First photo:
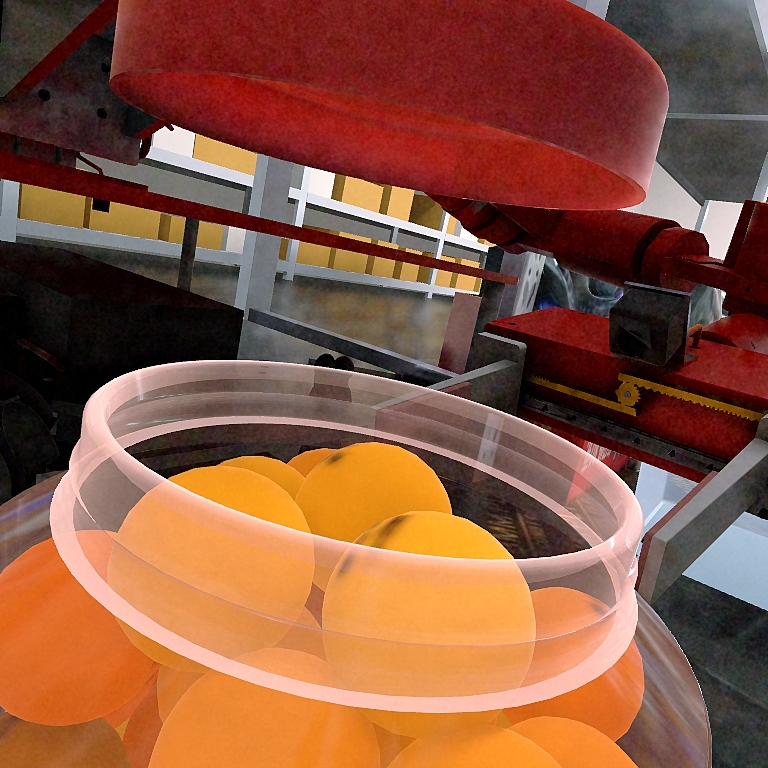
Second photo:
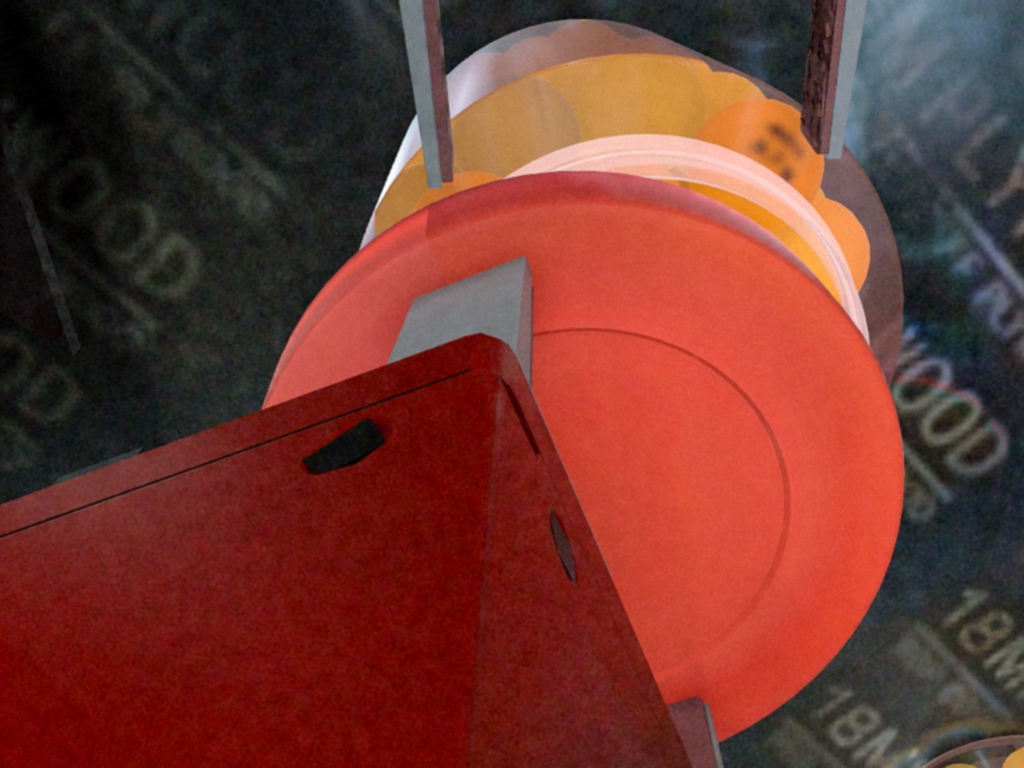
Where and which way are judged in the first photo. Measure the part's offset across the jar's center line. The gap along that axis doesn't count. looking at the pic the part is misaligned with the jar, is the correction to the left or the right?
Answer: to the right
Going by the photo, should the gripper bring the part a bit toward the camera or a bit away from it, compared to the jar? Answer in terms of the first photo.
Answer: A bit toward the camera, 24.4 mm.
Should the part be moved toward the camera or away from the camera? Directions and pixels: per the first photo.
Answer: toward the camera
